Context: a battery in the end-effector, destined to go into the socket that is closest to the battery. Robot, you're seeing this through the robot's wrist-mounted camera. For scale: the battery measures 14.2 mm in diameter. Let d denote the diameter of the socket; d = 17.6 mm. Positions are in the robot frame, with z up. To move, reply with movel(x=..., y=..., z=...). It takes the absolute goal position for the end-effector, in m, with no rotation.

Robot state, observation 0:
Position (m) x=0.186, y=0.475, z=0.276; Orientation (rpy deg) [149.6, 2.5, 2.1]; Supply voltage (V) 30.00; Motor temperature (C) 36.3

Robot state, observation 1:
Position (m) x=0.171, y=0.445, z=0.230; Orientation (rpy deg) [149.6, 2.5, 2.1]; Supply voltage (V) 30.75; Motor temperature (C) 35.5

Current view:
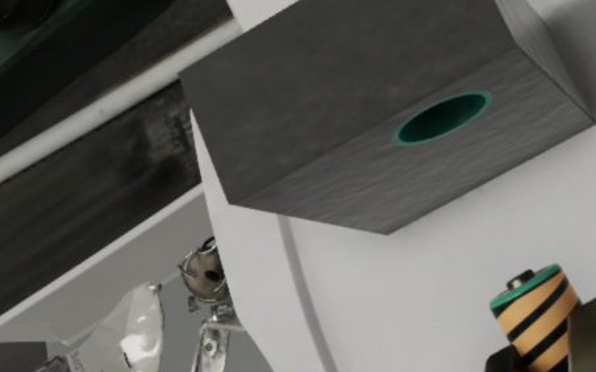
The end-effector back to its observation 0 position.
movel(x=0.186, y=0.475, z=0.276)
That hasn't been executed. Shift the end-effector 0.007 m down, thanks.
movel(x=0.171, y=0.445, z=0.223)
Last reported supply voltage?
30.75 V
